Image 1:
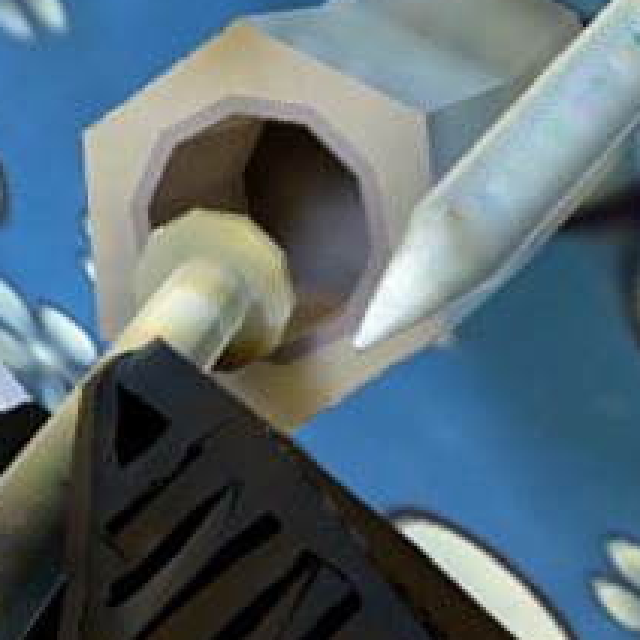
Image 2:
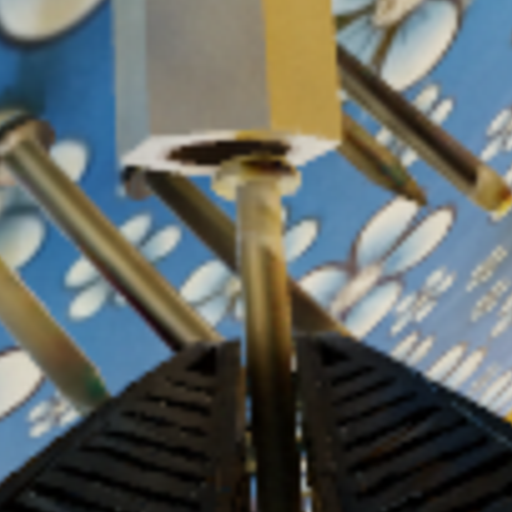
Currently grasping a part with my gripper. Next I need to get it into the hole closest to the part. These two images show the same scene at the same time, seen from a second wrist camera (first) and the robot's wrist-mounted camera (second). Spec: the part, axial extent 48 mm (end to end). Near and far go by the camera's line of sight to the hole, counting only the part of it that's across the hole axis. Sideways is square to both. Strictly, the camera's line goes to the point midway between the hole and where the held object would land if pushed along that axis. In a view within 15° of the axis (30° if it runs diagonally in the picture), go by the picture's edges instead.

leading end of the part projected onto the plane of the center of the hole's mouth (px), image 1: (229, 274)
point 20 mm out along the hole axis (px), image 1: (134, 285)
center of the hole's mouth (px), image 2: (228, 153)
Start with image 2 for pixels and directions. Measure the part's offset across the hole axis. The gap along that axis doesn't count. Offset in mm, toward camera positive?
2 mm
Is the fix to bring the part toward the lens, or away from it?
Away from the lens, 2 mm.
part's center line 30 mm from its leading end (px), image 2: (275, 447)
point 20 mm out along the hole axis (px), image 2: (239, 342)
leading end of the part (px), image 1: (222, 278)
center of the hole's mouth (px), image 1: (257, 228)
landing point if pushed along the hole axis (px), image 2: (254, 148)
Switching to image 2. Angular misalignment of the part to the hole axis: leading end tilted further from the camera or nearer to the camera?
further
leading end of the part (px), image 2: (254, 161)
